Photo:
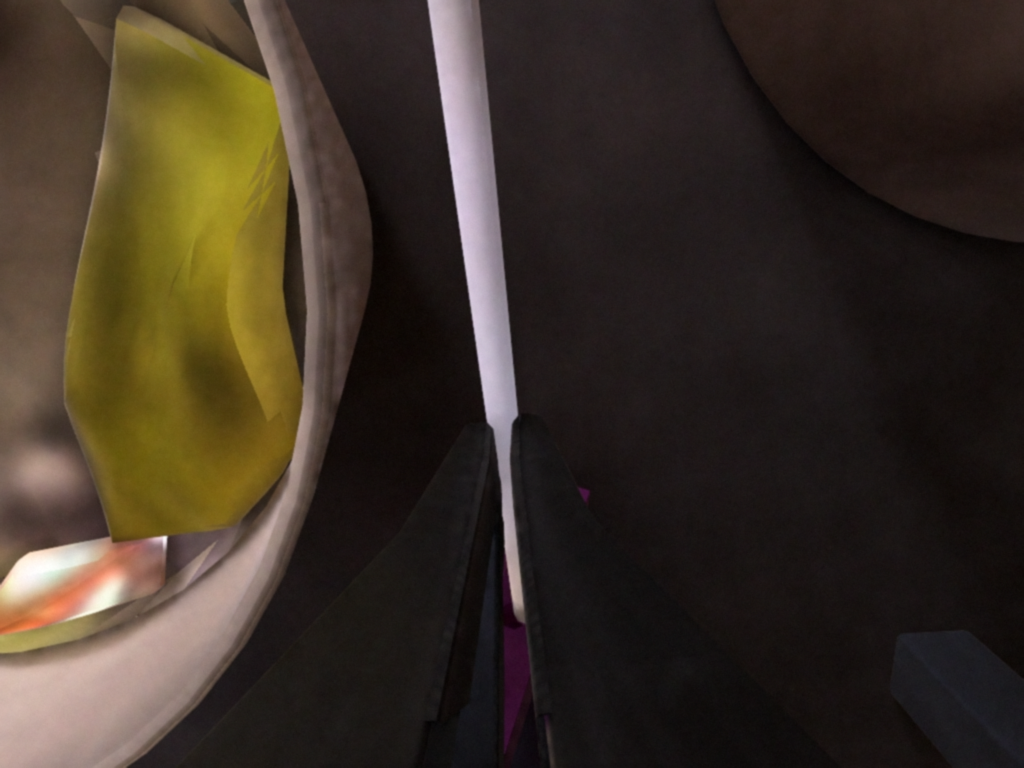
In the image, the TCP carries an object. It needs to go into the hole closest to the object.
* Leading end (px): (525,613)
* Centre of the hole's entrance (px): (513,615)
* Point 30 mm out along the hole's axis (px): (512,566)
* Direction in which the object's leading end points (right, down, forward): [0.06, 0.69, 0.72]
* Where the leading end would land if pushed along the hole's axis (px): (525,619)
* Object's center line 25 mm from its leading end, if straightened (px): (526,572)
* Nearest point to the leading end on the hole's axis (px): (513,609)
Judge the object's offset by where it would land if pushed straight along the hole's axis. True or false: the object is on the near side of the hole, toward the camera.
True
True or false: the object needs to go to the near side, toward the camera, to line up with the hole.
False
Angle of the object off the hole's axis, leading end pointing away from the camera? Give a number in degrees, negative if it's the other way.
-1
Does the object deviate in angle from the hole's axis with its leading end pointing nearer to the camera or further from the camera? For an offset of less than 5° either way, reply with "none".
none
